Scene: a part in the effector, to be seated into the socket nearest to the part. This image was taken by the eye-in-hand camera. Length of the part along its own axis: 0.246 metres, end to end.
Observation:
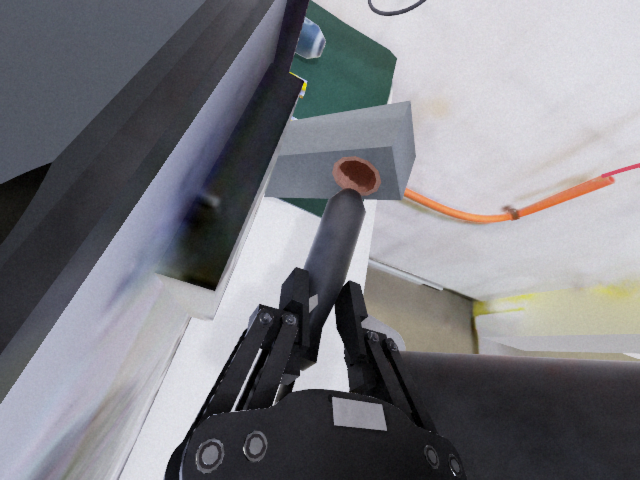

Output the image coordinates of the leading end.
(350, 195)
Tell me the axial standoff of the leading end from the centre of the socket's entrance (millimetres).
6.9 mm
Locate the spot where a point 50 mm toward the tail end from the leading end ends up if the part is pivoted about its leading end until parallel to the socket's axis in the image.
(318, 264)
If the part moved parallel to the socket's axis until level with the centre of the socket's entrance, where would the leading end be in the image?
(353, 188)
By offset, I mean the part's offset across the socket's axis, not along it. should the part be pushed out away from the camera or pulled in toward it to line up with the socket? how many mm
pulled in toward the camera, 8.9 mm
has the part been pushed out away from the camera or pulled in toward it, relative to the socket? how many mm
pushed out away from the camera, 8.9 mm
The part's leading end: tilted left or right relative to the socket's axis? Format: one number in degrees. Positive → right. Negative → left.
-5
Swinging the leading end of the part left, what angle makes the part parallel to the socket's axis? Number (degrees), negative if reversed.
-5
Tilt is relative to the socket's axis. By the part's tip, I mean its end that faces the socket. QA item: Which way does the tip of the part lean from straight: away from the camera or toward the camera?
The tip leans 4° toward the camera.
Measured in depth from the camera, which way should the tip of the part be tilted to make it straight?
Away from the camera
